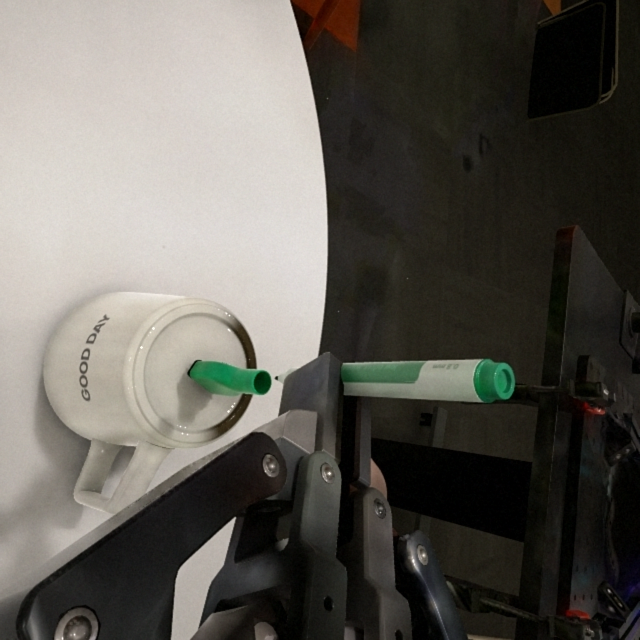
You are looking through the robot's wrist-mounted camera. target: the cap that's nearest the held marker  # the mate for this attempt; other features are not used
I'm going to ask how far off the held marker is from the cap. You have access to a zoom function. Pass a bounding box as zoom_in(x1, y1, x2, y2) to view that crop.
zoom_in(200, 320, 300, 420)
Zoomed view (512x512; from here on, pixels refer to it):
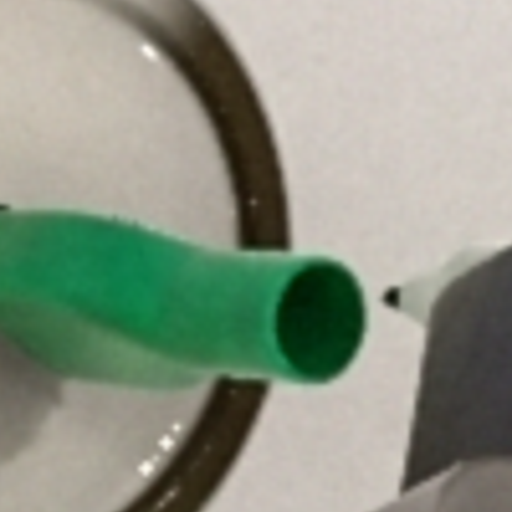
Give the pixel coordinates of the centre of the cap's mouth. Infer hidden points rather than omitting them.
(319, 320)
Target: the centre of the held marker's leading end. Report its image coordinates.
(379, 297)
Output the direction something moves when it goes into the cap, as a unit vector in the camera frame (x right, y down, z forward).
[-0.70, 0.04, 0.71]
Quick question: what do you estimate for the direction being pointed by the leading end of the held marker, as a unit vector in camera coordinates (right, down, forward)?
[-0.61, 0.09, 0.79]
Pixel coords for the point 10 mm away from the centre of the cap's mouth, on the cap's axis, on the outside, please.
(396, 327)
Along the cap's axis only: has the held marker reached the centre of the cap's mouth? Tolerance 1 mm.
No
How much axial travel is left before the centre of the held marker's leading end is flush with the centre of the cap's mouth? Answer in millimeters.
15 mm
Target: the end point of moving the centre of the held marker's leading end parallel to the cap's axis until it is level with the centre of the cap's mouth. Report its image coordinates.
(260, 288)
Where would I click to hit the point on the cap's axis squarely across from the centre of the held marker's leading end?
(439, 330)
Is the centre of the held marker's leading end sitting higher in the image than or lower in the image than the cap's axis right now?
Higher
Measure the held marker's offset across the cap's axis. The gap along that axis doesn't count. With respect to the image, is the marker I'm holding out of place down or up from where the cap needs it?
up
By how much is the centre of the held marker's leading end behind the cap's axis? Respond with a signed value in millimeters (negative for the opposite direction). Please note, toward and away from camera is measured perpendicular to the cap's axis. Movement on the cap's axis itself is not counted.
-6
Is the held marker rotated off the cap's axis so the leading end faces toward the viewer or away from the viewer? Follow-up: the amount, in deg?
Unclear from this view: probably between 8° toward and 22° away. I'd look again from closer, or from another side.
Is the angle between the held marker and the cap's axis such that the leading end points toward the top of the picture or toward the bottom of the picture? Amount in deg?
Down, 2°
